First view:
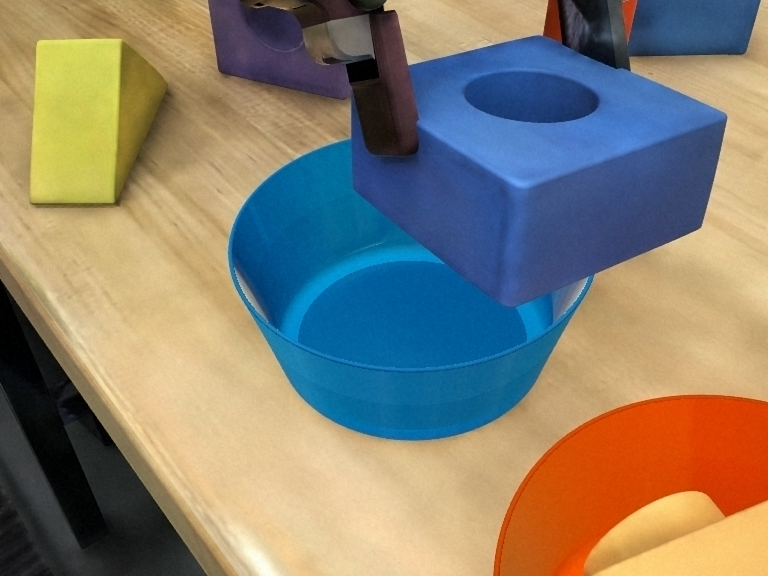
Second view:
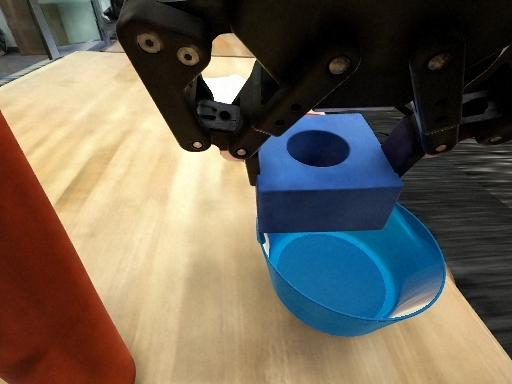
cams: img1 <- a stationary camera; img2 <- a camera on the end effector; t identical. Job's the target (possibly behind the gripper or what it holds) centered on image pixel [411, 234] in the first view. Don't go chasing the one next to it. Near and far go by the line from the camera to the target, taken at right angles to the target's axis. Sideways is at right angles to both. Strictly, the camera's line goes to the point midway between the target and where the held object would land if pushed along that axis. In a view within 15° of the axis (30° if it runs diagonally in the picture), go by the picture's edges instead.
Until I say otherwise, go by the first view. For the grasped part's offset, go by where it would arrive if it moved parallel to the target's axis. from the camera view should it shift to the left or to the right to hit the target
to the left

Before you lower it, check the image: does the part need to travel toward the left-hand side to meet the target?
Yes

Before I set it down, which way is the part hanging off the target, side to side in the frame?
Right

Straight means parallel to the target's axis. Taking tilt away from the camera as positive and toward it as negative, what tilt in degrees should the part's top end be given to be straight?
-7.6°

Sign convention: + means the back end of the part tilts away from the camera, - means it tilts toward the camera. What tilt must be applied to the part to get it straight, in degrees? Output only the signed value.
-7.6

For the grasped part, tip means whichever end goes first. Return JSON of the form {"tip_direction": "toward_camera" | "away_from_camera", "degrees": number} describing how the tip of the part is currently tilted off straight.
{"tip_direction": "toward_camera", "degrees": 7.6}

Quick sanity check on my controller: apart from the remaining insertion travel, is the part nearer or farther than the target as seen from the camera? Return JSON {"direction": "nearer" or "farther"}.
{"direction": "nearer"}

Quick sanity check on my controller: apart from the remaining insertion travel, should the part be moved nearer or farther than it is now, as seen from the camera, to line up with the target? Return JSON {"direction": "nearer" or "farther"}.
{"direction": "farther"}
